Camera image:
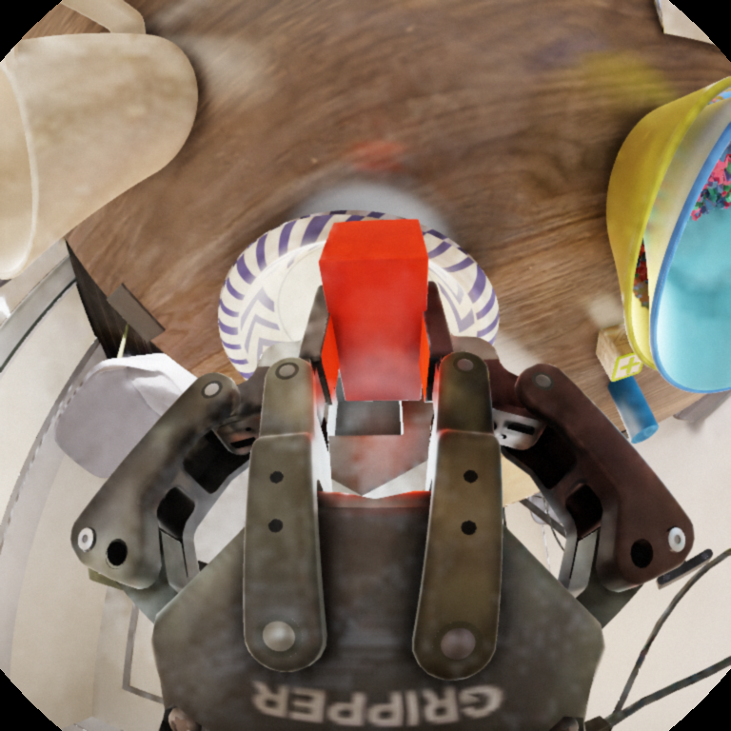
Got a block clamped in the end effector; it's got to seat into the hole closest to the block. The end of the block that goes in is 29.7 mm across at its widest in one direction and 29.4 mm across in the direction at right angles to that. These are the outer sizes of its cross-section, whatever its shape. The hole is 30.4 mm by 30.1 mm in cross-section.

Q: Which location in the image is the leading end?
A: x=383, y=373
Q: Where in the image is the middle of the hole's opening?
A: x=365, y=404
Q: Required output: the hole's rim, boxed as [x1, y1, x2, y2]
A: [325, 376, 403, 435]
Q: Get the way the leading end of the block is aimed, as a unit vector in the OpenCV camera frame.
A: [0.08, 0.70, 0.71]
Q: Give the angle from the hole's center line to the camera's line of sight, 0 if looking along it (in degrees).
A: 36°
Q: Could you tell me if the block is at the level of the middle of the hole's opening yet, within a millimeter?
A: no
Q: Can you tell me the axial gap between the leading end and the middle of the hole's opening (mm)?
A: 8.1 mm
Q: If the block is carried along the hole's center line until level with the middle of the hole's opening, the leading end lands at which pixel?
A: x=383, y=386
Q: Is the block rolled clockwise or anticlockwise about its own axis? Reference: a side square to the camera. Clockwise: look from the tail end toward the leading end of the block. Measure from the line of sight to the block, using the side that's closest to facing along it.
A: clockwise
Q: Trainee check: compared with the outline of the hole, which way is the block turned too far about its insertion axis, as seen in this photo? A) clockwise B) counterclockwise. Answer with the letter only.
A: A
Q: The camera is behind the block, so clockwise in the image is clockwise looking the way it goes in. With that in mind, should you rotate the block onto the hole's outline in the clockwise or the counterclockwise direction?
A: Rotate it in the counterclockwise direction.
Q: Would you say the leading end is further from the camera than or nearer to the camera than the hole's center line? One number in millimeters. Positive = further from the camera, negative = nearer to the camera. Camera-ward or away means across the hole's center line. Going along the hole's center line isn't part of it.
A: +8.9
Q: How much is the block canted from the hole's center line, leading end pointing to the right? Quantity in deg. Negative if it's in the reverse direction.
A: +1
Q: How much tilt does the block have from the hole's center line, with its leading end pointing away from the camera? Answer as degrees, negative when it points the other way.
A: -1
